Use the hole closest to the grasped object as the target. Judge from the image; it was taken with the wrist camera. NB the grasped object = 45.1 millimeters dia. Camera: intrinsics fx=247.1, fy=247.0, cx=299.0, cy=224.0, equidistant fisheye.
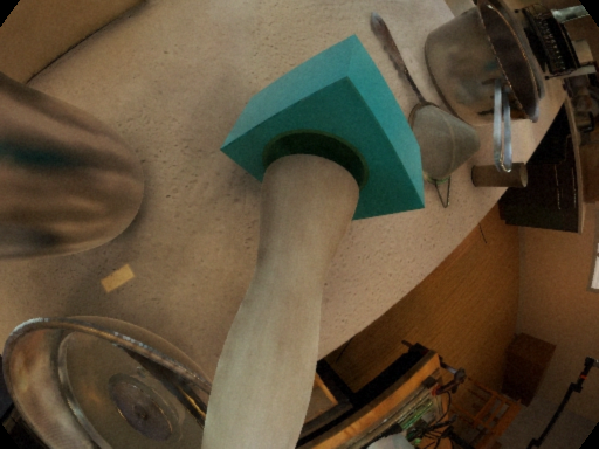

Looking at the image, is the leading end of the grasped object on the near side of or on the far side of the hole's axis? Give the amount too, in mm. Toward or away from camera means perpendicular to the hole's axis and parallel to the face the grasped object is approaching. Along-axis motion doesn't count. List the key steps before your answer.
Leading end at (312, 183), hole at (314, 170)
Gap along the axis ≈ 4.1 mm
Pushed straight in, it lands at (313, 176)
Its miss has a component of 6.3 px to the far side
Scale that way ≈ 1.3 px/mm
Offset = 6.3 / 1.3 = 4.8 mm
=> far side, 4.8 mm
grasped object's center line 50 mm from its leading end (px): (286, 286)
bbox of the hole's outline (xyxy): [266, 132, 364, 199]
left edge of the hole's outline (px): (266, 159)
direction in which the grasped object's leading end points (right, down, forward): [0.22, -0.87, 0.43]
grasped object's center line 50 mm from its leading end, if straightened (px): (286, 286)
